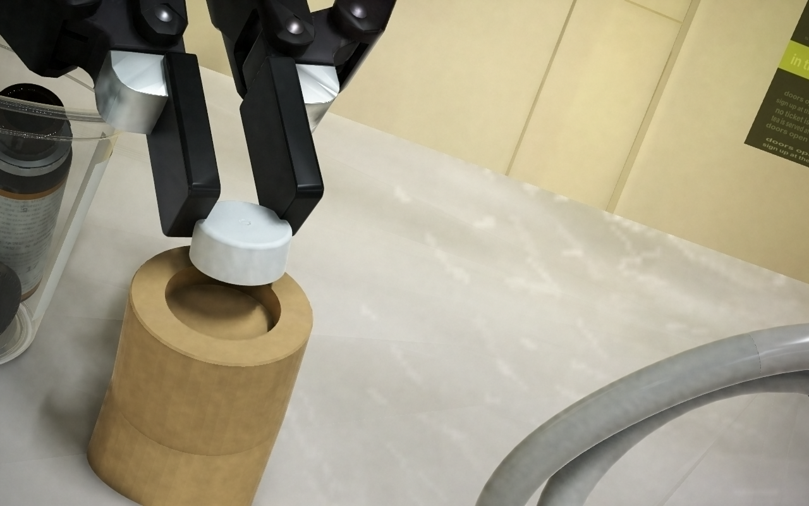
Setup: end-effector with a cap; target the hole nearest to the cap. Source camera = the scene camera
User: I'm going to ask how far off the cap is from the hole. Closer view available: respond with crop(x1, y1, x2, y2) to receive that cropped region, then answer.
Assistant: crop(130, 160, 370, 400)
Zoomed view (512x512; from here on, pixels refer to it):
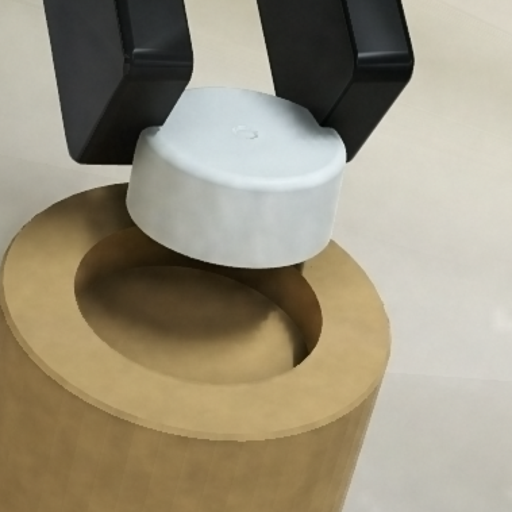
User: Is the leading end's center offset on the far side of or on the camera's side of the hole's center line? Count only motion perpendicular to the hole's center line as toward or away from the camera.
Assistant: Far side
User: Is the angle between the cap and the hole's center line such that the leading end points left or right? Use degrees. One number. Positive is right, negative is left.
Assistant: 3
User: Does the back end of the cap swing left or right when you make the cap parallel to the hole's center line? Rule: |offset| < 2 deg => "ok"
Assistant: Right
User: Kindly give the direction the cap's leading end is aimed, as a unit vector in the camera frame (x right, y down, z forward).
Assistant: [-0.23, 0.87, 0.45]
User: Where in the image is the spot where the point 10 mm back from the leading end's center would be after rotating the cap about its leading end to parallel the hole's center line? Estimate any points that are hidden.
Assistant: x=248, y=140
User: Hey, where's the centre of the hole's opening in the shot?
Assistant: x=199, y=300
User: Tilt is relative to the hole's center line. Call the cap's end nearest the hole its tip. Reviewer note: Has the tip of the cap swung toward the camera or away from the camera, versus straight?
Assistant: The tip has swung 8° toward the camera.
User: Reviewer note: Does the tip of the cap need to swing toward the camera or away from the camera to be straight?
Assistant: The tip needs to swing 8° away from the camera.
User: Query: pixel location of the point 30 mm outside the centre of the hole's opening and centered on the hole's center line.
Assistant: x=259, y=67
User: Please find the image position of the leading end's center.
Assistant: x=229, y=215
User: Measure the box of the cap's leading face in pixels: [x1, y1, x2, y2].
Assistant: [125, 164, 331, 269]
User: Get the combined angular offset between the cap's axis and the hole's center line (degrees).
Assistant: 8
